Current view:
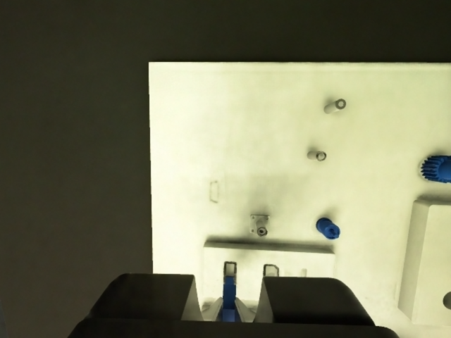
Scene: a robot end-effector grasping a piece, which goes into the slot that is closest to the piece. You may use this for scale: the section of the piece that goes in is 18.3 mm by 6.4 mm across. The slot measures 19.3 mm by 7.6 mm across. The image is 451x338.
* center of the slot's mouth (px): [229, 273]
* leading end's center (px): [229, 286]
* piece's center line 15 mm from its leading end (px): [228, 302]
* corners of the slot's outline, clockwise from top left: [226, 263], [234, 264], [233, 283], [225, 283]
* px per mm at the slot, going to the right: 1.1
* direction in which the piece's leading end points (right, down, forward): [0.04, -0.09, 1.00]
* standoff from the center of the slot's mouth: 1.9 cm
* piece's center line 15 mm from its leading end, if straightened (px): [228, 302]
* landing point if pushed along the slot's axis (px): [230, 271]
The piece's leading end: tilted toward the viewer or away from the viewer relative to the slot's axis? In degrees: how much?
1° away
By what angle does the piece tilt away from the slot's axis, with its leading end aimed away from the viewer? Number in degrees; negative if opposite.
1
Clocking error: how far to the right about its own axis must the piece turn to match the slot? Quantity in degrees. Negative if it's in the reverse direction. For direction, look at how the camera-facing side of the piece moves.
-1
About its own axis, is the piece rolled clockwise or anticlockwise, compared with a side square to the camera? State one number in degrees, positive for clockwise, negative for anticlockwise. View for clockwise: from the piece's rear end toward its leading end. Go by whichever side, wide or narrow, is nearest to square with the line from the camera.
1
